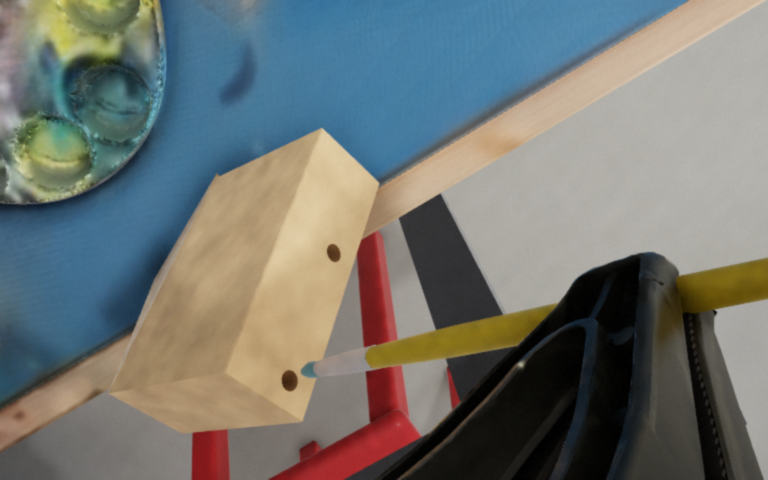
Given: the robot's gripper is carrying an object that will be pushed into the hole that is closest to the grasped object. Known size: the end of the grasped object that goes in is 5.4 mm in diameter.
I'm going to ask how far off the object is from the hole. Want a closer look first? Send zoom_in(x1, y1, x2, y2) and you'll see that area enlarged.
zoom_in(220, 270, 430, 480)
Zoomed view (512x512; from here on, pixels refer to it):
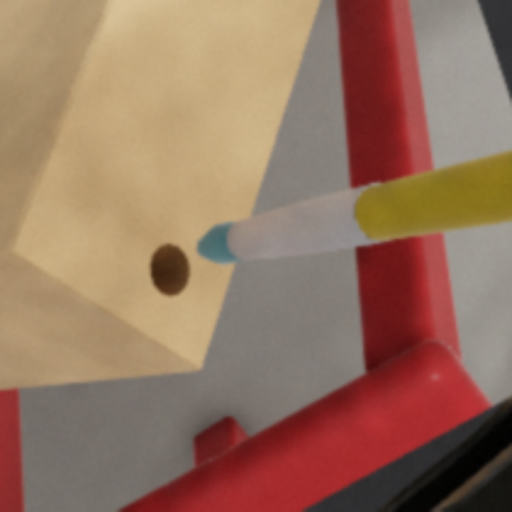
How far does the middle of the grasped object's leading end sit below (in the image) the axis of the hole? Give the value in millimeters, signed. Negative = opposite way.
-1.9
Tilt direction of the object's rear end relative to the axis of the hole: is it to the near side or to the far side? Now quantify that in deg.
near side, 20 degrees
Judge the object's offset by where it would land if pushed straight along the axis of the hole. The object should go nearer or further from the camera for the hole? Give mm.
Further, 4.4 mm.
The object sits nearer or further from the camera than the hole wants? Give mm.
Nearer, 4.4 mm.
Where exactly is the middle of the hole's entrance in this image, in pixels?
[170, 269]
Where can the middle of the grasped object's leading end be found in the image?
[204, 247]
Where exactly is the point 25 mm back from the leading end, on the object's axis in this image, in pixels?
[295, 229]
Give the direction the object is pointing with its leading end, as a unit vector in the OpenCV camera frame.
[-0.46, 0.23, 0.86]
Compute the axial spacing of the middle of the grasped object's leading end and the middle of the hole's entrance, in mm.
11.3 mm
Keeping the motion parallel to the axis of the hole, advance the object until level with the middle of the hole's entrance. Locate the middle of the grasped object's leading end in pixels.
[139, 258]
